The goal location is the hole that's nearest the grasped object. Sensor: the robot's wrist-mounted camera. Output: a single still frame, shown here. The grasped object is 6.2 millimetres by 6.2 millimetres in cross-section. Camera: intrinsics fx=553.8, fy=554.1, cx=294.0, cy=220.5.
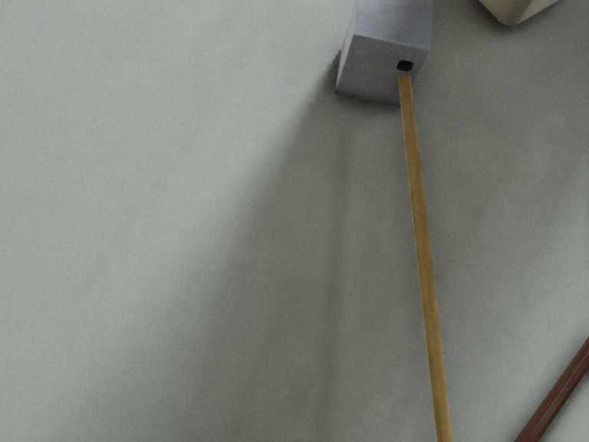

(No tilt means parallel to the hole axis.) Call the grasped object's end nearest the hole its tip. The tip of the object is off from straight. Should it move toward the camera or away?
toward
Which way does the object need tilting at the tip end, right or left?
Right
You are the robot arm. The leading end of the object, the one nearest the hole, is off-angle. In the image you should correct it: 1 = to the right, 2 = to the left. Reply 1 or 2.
1
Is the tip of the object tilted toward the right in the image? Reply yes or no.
no
